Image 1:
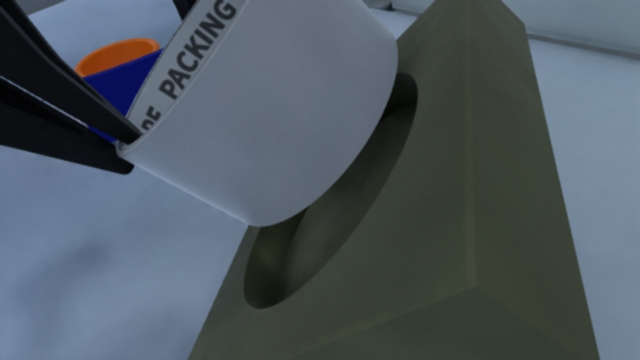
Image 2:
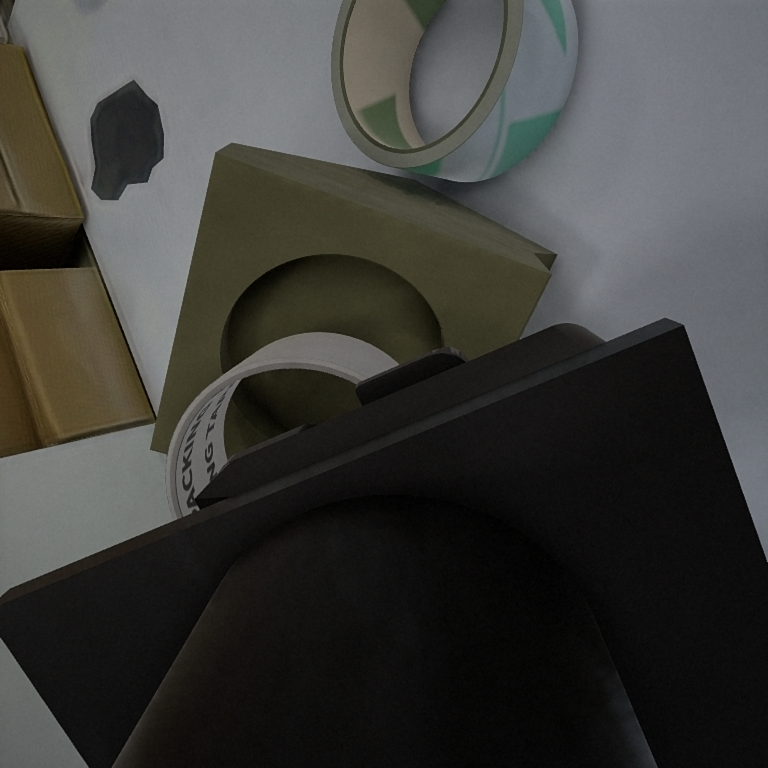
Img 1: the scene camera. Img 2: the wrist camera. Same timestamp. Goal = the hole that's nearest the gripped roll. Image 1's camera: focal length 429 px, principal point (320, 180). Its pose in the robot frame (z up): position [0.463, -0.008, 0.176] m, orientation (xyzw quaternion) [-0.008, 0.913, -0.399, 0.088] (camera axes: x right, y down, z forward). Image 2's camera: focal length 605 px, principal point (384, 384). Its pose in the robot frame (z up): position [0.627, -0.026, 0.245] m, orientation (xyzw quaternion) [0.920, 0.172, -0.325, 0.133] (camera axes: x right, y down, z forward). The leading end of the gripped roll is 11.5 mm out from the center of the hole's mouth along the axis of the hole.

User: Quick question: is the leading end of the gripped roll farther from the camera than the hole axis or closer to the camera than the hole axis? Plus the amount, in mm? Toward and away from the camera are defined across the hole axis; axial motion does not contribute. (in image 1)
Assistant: 22.9 mm farther
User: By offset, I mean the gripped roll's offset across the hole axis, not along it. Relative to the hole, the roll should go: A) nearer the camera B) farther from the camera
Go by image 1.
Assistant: A
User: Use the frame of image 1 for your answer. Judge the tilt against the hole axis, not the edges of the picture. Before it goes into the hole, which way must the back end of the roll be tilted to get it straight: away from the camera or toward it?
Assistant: The back end must be tilted 15° away from the camera.
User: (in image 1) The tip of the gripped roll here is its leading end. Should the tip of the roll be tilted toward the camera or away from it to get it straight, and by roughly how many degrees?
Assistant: Toward the camera, 15°
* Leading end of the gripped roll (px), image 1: (304, 120)
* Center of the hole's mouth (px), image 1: (320, 183)
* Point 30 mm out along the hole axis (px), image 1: (239, 127)
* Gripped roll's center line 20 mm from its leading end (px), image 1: (260, 87)
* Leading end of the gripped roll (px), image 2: (323, 441)
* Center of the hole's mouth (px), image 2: (334, 364)
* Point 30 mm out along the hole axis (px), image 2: (330, 404)
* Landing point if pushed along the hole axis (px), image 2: (324, 424)
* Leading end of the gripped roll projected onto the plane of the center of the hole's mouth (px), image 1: (329, 138)
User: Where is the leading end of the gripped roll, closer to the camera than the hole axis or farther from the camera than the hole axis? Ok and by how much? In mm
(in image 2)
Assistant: 26.9 mm farther
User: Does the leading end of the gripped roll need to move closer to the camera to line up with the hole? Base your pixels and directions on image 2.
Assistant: Yes
